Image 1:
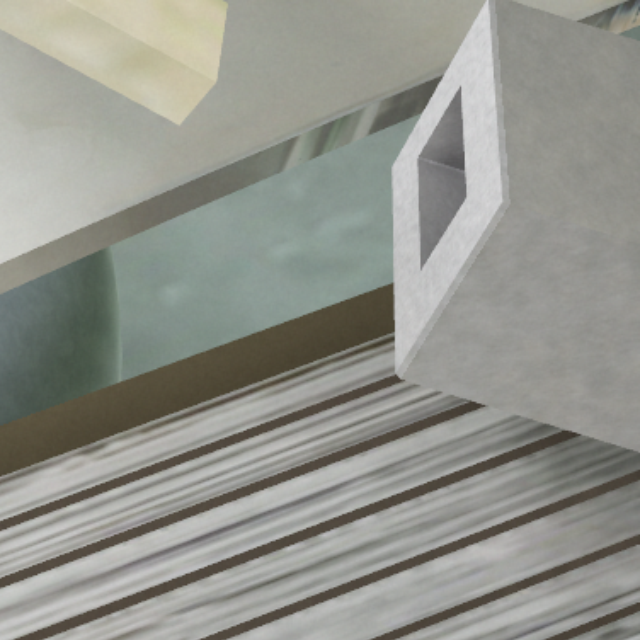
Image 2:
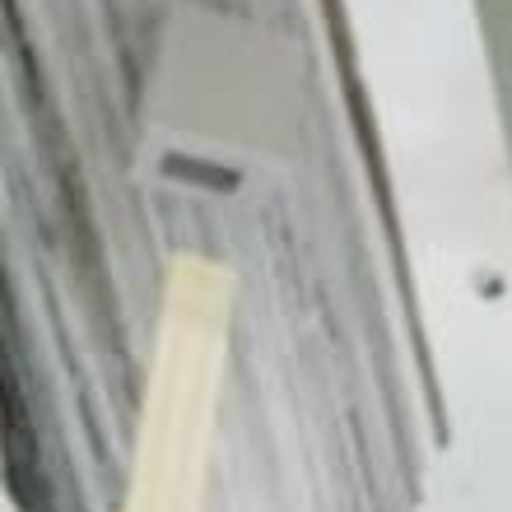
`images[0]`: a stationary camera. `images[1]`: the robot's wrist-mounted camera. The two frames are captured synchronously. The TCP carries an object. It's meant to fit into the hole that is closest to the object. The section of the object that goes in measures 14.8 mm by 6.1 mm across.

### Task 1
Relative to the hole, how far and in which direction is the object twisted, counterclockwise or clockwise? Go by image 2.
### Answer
It's twisted 2° counterclockwise.

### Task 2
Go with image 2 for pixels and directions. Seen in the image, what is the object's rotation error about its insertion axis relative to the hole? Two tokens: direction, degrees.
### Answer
anticlockwise 2

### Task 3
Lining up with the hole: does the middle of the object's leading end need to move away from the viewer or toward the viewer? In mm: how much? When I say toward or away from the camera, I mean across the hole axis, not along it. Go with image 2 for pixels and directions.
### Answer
away, 5.4 mm

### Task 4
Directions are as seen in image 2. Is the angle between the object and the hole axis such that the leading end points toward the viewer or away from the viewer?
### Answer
away

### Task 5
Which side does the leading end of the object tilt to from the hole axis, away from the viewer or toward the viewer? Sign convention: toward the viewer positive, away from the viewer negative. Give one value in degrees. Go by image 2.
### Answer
-12

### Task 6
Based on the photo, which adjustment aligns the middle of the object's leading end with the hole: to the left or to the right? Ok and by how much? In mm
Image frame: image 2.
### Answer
left, 3.6 mm

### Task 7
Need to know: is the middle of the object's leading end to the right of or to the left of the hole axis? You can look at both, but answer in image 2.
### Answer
right

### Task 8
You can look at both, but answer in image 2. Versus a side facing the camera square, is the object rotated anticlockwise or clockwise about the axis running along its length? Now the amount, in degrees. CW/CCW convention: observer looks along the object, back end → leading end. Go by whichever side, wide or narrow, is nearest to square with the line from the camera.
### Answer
Can't tell exactly from this view: probably between 34° clockwise and 4° clockwise. I'd look again from closer, or from another side.
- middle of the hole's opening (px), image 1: (441, 176)
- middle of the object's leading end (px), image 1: (206, 64)
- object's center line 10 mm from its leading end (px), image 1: (116, 15)
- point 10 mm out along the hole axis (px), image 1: (345, 146)
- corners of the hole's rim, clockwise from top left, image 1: (460, 82), (466, 197), (420, 273), (417, 157)
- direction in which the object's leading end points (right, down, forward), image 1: [0.88, 0.44, 0.16]
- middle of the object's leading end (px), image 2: (200, 266)
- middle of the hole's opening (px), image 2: (199, 173)
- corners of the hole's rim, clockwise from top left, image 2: (165, 149), (244, 172), (231, 195), (155, 173)
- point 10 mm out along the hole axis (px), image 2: (193, 210)
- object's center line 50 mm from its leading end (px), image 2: (168, 462)
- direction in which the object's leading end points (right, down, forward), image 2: [0.13, -0.85, 0.51]
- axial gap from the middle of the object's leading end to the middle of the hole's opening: 26.7 mm
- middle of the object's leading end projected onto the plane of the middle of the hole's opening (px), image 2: (217, 162)
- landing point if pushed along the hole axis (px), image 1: (469, 146)

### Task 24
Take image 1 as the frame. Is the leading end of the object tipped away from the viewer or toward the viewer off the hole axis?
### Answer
away

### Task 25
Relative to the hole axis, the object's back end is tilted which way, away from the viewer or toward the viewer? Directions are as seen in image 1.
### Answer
toward

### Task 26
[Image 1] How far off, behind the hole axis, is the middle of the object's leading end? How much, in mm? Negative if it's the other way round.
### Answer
-5.5

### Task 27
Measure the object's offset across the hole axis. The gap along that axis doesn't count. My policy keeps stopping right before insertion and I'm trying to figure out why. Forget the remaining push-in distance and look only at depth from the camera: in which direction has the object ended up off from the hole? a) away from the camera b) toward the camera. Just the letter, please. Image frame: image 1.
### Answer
b

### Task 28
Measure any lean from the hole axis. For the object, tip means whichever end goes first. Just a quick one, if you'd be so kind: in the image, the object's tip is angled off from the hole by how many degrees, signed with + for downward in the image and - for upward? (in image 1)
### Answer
+11°

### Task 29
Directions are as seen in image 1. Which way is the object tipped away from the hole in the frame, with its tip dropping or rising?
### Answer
dropping
